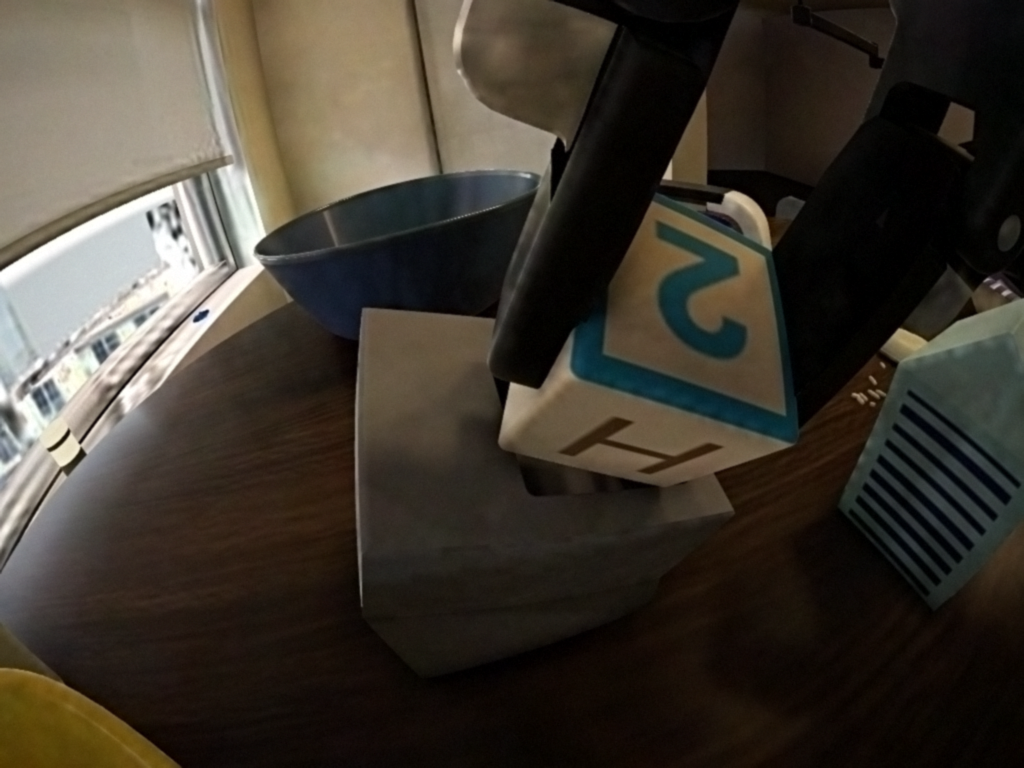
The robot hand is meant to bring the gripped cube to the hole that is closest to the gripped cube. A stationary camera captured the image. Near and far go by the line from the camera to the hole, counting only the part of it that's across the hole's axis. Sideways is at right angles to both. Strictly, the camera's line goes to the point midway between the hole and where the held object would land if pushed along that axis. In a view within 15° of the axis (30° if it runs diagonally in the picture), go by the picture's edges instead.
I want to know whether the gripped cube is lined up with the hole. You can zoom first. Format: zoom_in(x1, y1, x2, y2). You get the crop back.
zoom_in(420, 160, 900, 640)
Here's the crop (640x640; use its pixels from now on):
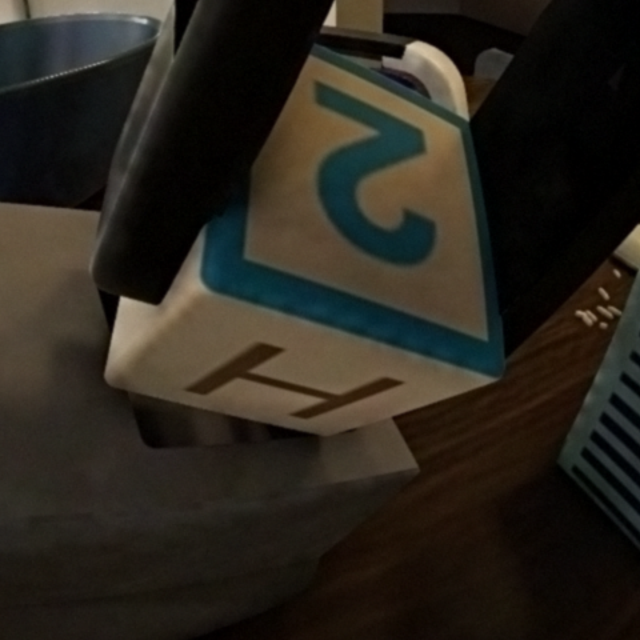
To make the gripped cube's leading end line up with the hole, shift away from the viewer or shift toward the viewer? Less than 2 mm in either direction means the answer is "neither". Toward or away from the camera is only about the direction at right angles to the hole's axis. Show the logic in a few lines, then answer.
Leading end at (236,301), hole at (223,343)
Gap along the axis ≈ 8.1 mm
Pushed straight in, it lands at (213,343)
Its miss has a component of 5.1 px toward the viewer
Scale that way ≈ 4.6 px/mm
Offset = 5.1 / 4.6 = 1.1 mm
Answer: neither
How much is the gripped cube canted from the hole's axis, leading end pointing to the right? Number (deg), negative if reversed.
-12
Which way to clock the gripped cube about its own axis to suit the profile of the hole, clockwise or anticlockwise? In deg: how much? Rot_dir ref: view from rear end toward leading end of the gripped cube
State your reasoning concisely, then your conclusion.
Across its leading end, its midline runs from (124,268) to (335,330)
Matched to the hole, that would run from (122,302) to (332,299)
So it's rolled about 17° clockwise
Answer: Anticlockwise, 17°
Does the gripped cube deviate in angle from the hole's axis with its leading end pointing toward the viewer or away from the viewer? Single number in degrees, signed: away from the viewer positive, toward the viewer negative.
24
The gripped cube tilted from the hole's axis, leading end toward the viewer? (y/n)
No
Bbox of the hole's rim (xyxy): [88, 258, 360, 449]
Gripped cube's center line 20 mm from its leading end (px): (318,230)
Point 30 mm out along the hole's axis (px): (323,159)
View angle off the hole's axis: 51°
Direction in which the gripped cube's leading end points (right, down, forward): [-0.25, 0.36, 0.90]
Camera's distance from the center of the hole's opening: 8.2 cm
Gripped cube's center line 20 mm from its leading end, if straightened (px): (305,171)
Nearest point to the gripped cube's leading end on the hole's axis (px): (246,301)
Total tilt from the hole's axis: 26°
